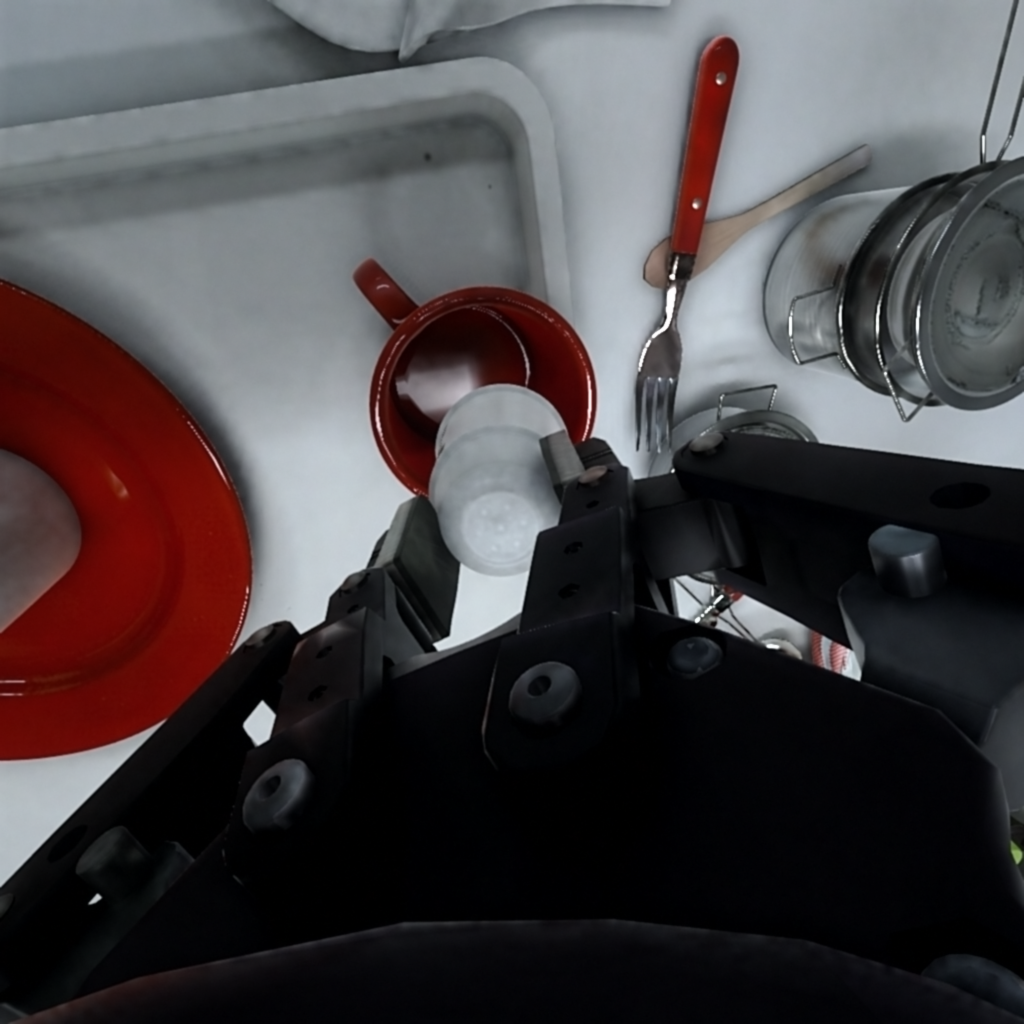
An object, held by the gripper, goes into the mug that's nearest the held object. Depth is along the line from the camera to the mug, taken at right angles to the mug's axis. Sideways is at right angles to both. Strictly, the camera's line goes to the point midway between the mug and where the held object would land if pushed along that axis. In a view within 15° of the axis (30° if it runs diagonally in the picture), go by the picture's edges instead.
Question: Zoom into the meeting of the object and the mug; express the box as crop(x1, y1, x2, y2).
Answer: crop(270, 160, 630, 520)
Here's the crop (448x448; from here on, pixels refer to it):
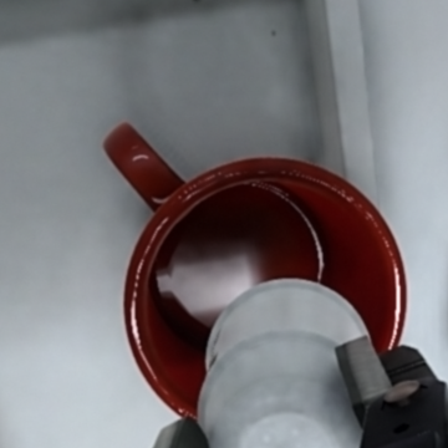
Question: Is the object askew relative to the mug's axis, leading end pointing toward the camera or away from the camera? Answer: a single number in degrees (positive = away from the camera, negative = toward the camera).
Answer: 7
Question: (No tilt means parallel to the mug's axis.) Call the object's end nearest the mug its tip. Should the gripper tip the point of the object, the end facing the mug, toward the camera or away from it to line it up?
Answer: Toward the camera
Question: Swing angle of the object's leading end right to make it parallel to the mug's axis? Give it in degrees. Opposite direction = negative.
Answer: -7
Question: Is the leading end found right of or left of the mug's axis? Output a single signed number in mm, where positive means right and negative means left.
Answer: -3.2
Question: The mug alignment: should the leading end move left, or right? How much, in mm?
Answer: right, 3.2 mm
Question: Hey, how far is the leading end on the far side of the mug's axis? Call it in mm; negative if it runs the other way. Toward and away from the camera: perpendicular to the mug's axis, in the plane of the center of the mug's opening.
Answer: 4.4
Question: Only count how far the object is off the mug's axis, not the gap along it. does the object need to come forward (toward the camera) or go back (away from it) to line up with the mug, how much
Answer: forward, 4.4 mm
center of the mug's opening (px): [272, 312]
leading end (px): [289, 362]
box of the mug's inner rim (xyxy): [142, 177, 394, 430]
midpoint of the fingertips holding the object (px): [285, 423]
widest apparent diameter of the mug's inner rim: 256 px
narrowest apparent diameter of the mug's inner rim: 248 px
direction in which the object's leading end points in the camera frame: [-0.01, -0.35, 0.94]
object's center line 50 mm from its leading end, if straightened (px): [328, 430]
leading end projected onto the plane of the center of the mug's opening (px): [270, 328]
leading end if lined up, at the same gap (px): [291, 343]
